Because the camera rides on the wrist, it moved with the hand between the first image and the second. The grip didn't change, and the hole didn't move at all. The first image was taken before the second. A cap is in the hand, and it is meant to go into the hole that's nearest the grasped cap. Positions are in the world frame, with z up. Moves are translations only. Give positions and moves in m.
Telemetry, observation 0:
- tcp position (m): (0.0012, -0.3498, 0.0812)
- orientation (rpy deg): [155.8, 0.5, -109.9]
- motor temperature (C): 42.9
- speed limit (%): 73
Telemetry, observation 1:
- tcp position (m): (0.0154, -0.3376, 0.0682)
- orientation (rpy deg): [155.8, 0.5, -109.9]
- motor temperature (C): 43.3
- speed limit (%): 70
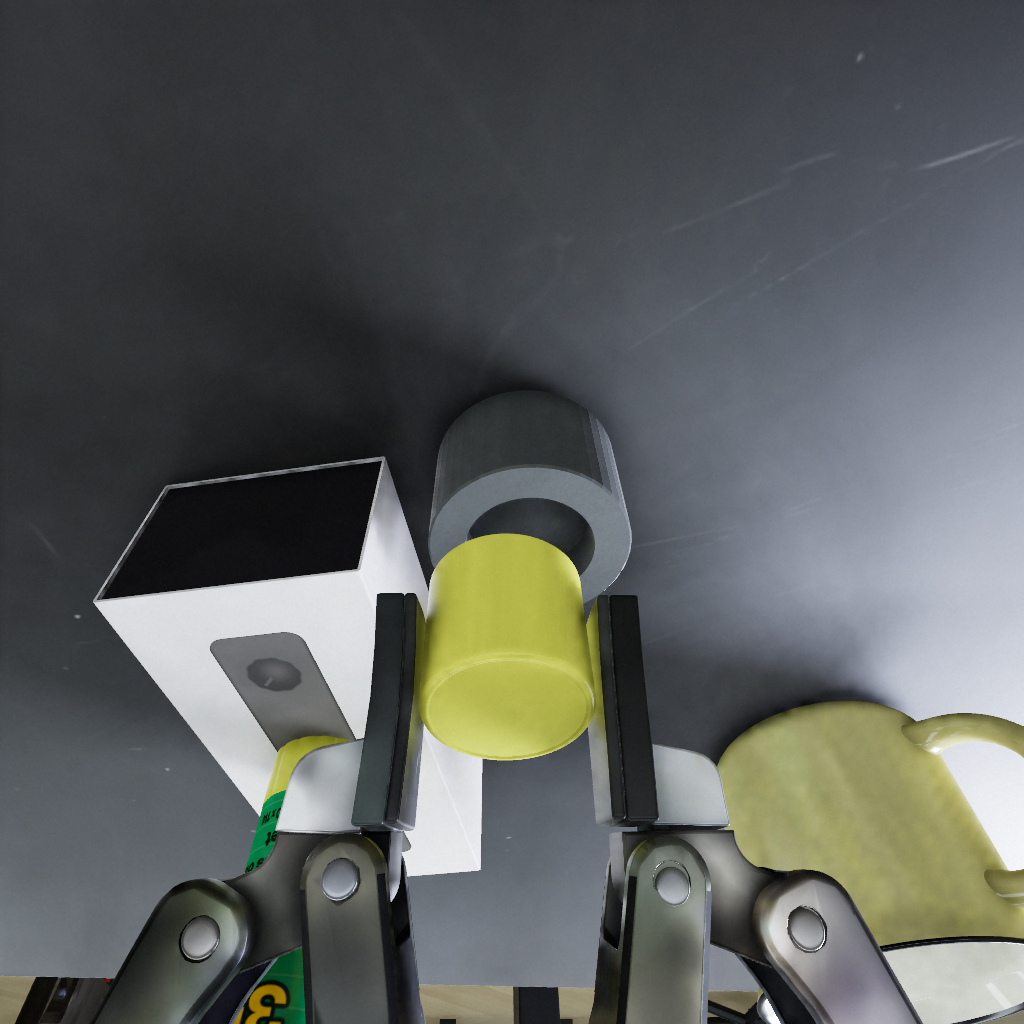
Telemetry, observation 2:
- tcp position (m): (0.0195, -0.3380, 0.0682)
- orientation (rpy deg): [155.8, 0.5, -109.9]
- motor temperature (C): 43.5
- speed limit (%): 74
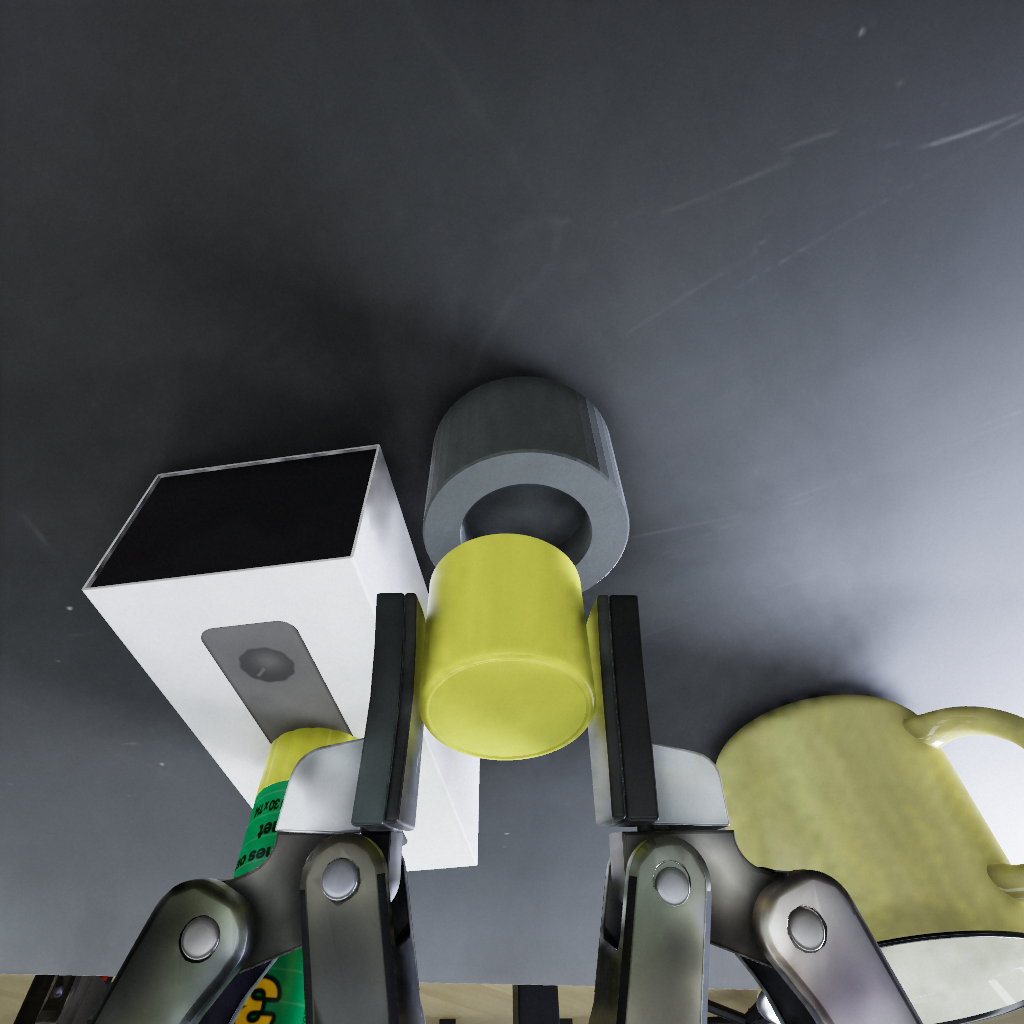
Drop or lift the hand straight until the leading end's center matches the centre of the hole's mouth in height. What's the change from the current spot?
(0.0000, 0.0000, -0.0261)

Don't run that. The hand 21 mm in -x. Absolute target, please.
(-0.0015, -0.3380, 0.0682)
